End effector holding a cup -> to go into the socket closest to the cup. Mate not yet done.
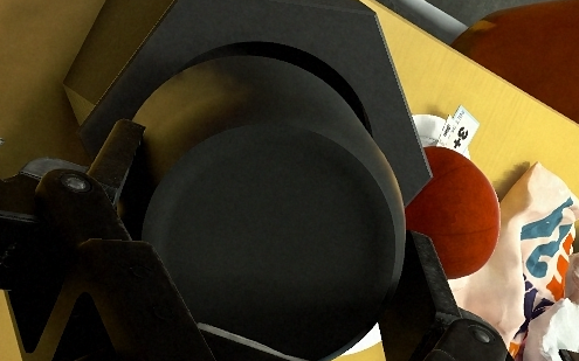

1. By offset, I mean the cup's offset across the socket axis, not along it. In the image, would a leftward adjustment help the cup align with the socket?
No

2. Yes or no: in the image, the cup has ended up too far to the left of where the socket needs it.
Yes

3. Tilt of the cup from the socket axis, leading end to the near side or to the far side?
Far side

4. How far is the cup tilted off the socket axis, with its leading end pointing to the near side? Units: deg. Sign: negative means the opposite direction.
-10

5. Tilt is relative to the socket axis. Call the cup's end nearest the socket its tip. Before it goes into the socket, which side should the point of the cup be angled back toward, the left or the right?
It should be angled back toward the right.

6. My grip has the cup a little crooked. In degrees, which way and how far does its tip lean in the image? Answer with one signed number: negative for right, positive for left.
3°

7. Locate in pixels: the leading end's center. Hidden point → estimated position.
(248, 184)

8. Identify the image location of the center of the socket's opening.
(258, 155)

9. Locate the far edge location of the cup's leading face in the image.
(258, 309)

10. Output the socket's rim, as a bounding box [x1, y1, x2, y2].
[141, 42, 373, 259]

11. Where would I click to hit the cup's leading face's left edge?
(116, 194)

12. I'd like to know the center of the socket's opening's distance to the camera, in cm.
24.6 cm

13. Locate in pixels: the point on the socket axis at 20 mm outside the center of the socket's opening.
(260, 176)

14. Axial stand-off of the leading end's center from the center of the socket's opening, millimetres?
28.1 mm

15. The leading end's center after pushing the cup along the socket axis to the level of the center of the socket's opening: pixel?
(247, 154)
